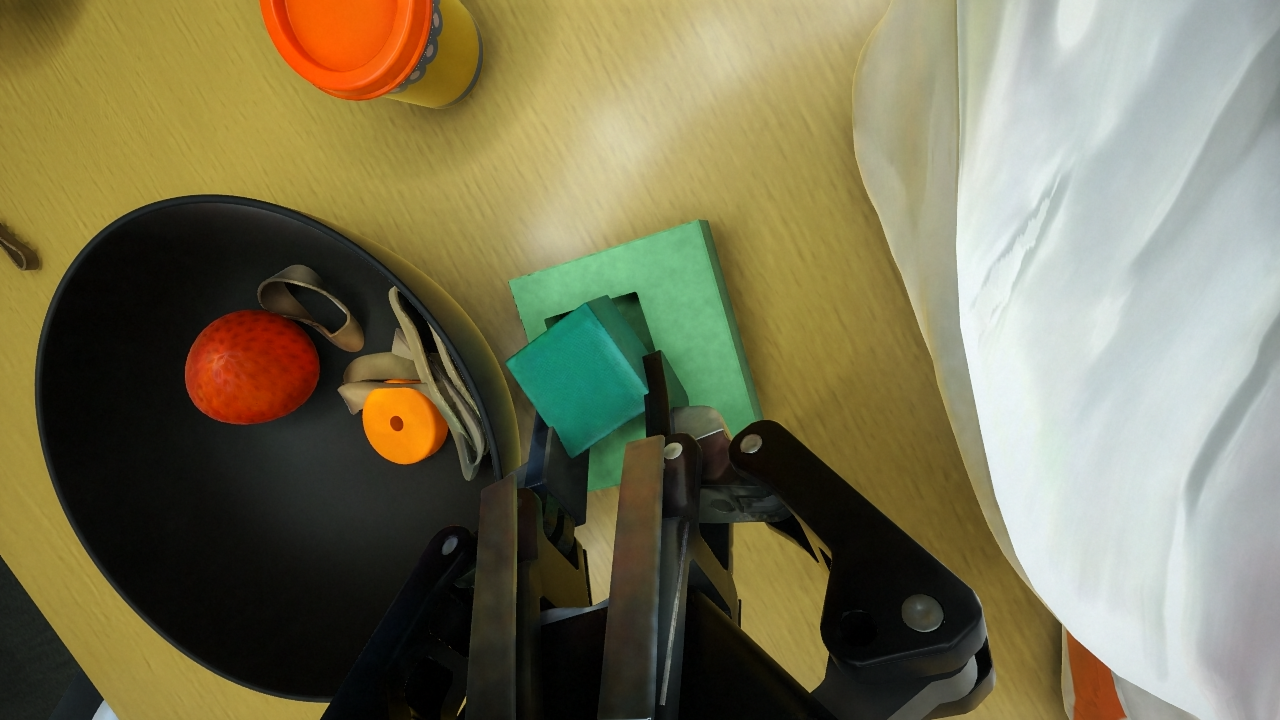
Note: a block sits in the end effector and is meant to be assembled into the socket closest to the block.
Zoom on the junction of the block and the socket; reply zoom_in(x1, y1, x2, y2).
zoom_in(450, 240, 700, 490)
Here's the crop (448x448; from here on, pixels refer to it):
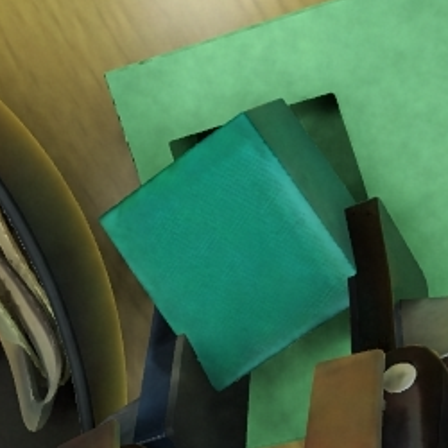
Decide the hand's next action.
Roll the block 18° clockwise, as seen from its back end. Then guide it straight in.
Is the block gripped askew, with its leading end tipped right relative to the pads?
Yes
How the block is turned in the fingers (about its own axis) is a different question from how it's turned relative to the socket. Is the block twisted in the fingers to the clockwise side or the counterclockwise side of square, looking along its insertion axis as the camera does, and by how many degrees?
the counterclockwise side, 12 degrees
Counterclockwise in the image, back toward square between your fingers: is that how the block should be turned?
No
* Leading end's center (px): (270, 223)
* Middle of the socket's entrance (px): (279, 213)
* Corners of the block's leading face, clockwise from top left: (150, 190), (283, 94), (396, 257), (259, 345)
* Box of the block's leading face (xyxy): [150, 94, 396, 345]
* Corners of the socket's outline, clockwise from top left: (165, 141), (335, 90), (395, 285), (226, 327)
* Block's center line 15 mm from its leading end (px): (246, 244)
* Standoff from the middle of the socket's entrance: 0.0064 m
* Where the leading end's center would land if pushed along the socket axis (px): (280, 216)
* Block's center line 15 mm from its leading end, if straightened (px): (246, 244)
